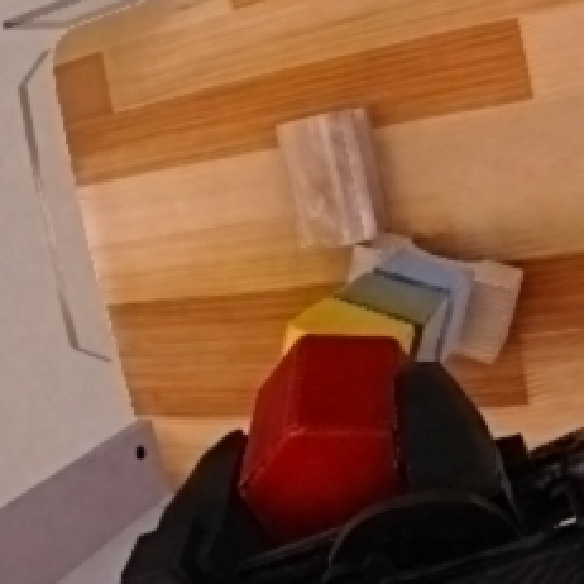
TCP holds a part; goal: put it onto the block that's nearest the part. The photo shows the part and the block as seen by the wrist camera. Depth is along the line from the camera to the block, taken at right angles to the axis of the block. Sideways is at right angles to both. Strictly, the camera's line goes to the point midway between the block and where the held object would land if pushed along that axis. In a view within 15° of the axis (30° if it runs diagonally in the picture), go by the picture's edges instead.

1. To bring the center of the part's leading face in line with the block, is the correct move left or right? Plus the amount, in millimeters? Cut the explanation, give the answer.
left, 6.1 mm

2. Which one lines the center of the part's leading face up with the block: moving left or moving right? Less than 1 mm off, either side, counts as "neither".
left

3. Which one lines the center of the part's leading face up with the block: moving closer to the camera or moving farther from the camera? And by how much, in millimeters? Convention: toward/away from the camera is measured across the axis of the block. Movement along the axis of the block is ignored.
farther, 11.6 mm

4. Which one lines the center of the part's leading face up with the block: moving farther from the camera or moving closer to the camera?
farther

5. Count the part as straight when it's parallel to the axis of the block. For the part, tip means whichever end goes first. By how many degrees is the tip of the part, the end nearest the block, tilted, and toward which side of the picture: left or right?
20.5° to the left

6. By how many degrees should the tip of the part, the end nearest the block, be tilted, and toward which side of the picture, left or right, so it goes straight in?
20.5° to the right
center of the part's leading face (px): [345, 401]
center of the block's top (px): [322, 390]
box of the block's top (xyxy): [266, 324, 382, 454]
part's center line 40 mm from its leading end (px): [343, 504]
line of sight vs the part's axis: 31.4°
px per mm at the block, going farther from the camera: 3.2
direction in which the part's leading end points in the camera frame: [0.05, -0.28, 0.96]
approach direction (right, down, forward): [0.41, -0.15, 0.90]
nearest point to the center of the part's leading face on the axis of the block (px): [299, 411]
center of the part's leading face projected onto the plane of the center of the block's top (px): [365, 380]
